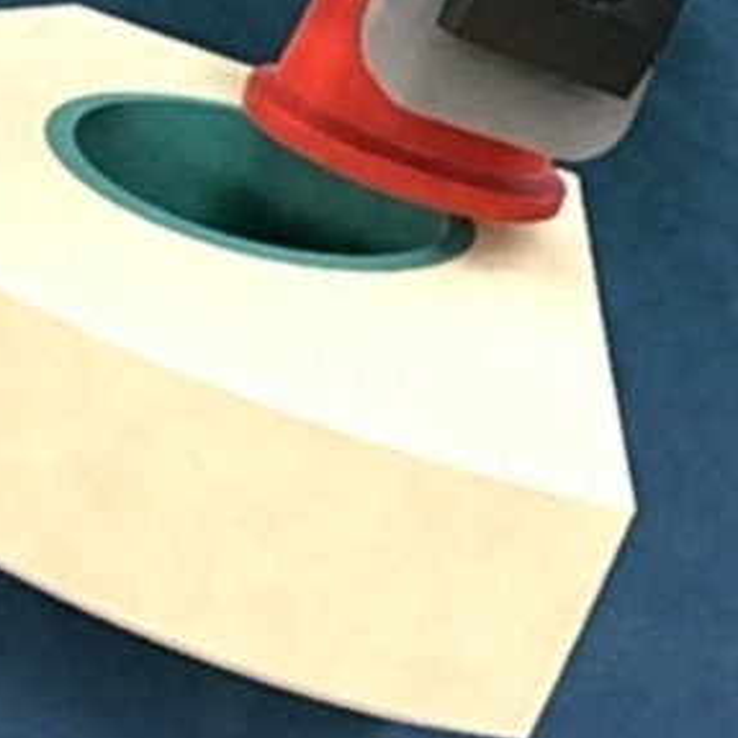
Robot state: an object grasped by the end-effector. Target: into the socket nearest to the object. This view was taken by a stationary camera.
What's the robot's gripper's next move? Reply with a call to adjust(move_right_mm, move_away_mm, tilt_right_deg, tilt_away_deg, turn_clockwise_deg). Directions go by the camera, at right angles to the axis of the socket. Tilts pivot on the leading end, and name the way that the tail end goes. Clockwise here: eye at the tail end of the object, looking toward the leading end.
adjust(-12.7, -2.8, -3, -1, 0)
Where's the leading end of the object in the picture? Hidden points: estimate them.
x=401, y=150
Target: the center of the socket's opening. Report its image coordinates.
x=263, y=167
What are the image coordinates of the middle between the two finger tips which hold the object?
x=452, y=6
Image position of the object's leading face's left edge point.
x=242, y=93
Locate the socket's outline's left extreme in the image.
x=86, y=111
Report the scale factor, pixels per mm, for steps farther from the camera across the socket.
3.2
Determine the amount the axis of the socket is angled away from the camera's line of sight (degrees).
73 deg
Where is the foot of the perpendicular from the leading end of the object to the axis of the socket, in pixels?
x=275, y=120
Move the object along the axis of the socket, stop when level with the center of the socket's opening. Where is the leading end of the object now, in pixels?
x=389, y=193
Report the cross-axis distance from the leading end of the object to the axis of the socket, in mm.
13.1 mm
